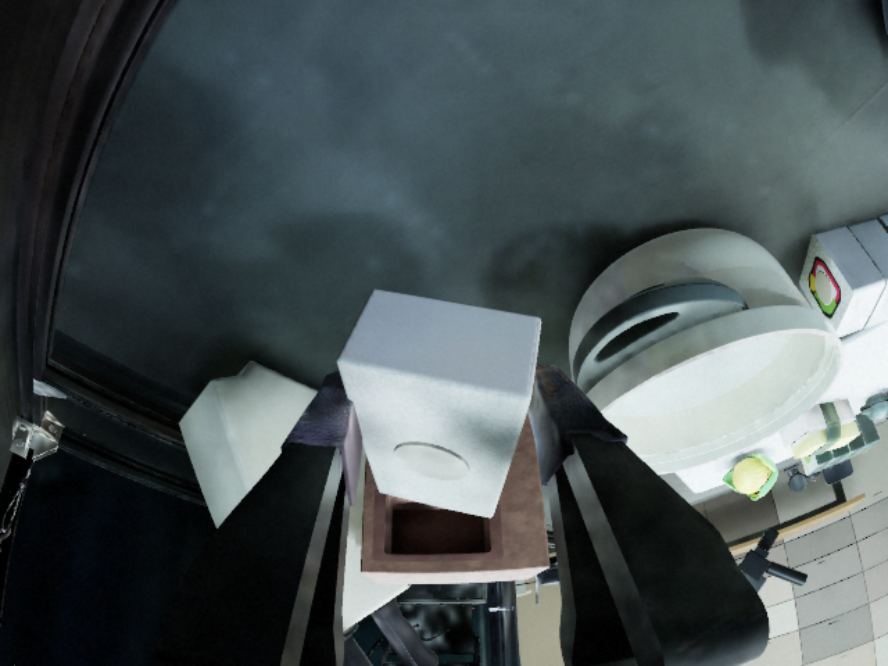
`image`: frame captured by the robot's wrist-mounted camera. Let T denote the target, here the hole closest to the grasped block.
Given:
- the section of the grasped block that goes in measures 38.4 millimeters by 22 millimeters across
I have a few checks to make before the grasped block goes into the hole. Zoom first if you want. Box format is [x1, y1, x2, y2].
[300, 300, 640, 640]
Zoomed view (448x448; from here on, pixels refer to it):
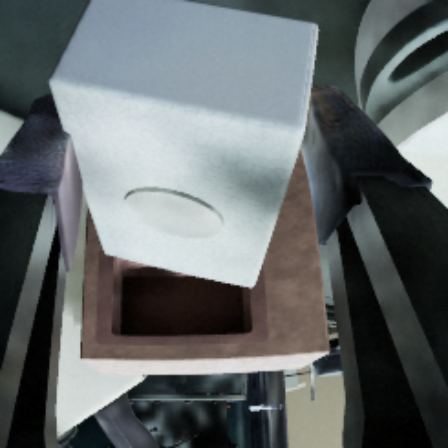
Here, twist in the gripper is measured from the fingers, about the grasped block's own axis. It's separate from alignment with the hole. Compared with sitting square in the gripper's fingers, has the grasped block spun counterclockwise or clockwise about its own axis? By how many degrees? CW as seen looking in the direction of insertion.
15 degrees clockwise
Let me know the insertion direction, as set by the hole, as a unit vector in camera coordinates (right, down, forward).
[0.00, 0.61, 0.79]
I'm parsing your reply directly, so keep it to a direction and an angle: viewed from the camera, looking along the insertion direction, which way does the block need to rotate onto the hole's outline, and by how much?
counterclockwise 15°
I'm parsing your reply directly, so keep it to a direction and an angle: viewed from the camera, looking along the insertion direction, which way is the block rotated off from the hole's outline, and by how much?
clockwise 15°
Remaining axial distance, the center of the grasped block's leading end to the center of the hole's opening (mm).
Can't tell exactly when looking along the axis: about 26 to 45 mm. A side view would help.
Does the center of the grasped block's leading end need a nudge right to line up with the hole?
no
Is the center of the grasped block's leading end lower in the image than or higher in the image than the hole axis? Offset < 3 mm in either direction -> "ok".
higher
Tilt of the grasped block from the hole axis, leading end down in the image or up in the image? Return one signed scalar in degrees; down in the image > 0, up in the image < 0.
4
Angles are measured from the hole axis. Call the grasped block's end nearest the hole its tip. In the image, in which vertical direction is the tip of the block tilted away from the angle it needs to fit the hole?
Down
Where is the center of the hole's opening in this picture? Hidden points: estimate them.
[181, 295]
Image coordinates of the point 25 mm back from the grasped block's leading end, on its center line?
[188, 190]
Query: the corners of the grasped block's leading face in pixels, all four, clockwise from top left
[128, 181], [269, 211], [253, 289], [103, 254]
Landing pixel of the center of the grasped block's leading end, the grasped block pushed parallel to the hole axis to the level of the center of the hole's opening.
[188, 266]
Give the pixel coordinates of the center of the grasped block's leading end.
[187, 233]
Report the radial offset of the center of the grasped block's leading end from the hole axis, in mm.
9
